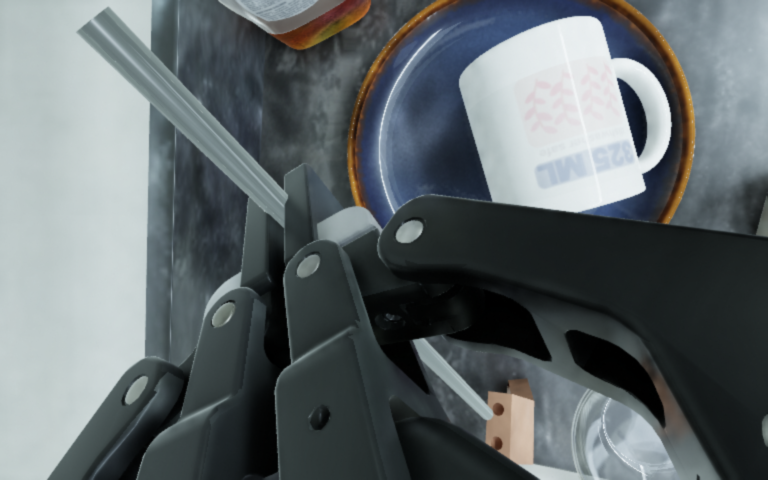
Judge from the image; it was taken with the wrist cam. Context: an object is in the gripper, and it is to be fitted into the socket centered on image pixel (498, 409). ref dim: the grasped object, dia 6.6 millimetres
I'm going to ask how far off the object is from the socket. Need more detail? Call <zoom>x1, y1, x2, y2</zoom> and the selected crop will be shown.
<zoom>430, 370, 530, 470</zoom>
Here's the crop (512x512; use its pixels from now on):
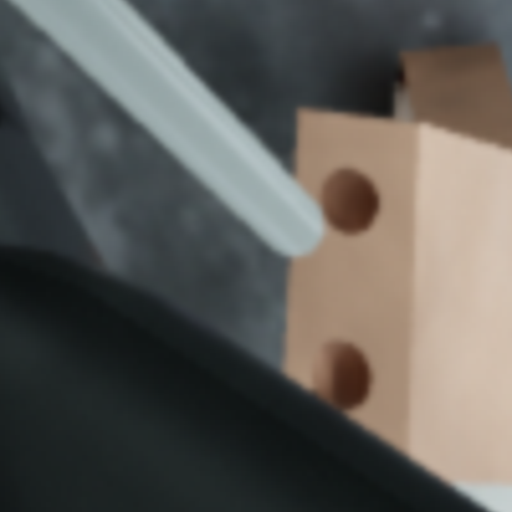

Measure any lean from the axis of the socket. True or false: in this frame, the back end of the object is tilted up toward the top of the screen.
True

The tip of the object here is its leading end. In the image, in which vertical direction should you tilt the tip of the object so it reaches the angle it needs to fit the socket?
Up

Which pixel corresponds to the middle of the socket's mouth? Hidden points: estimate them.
(349, 201)

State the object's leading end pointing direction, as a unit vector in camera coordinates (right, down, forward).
[0.46, 0.58, 0.68]

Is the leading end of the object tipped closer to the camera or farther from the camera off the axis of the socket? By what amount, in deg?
Farther, 8°

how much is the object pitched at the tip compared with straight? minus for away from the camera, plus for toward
-8°

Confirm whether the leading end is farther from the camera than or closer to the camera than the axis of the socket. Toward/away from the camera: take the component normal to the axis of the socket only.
Closer

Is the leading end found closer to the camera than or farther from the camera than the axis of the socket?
Closer

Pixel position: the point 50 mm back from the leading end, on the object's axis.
(135, 66)

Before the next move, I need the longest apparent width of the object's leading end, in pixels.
66 px

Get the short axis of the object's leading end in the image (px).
61 px

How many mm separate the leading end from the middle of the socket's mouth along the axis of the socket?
27.2 mm

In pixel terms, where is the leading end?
(292, 223)

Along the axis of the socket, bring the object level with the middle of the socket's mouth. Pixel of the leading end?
(397, 245)

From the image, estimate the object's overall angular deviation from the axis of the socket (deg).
14°
